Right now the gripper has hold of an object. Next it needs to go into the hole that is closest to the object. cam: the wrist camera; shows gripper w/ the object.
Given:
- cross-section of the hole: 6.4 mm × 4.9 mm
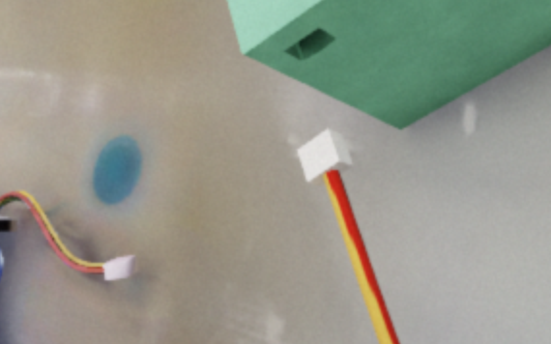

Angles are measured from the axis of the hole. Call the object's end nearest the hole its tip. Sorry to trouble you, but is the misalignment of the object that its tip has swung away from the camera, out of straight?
Yes
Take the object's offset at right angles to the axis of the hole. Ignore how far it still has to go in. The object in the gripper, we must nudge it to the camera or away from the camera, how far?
To the camera, 1 mm.
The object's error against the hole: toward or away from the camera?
Away
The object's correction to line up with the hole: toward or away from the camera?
Toward
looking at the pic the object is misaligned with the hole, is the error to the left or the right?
to the left
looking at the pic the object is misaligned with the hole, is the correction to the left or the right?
to the right
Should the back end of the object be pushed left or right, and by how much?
Right, 2°
